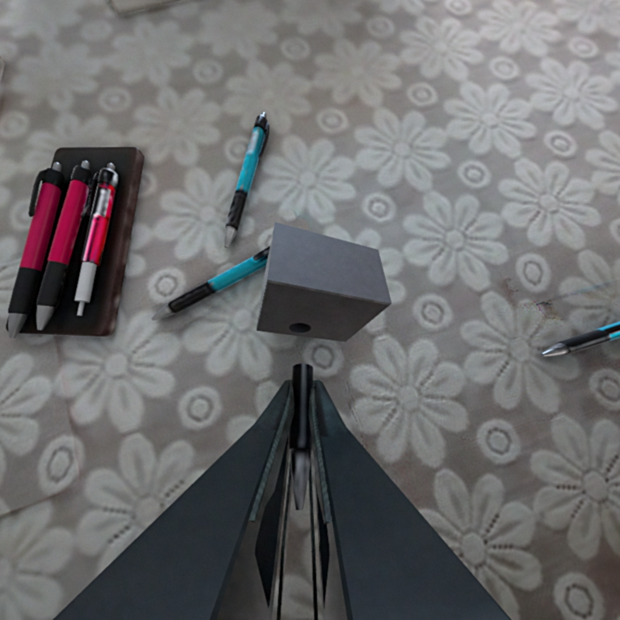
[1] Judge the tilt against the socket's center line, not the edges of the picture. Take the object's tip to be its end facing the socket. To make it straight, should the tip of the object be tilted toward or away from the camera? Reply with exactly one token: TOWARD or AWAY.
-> TOWARD
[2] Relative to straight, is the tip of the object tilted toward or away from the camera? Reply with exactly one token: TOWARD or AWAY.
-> AWAY
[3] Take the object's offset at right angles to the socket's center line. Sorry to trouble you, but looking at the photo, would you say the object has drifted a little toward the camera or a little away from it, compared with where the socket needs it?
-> away
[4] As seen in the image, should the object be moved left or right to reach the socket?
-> Left
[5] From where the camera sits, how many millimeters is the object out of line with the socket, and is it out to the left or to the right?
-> 1.7 mm, to the right
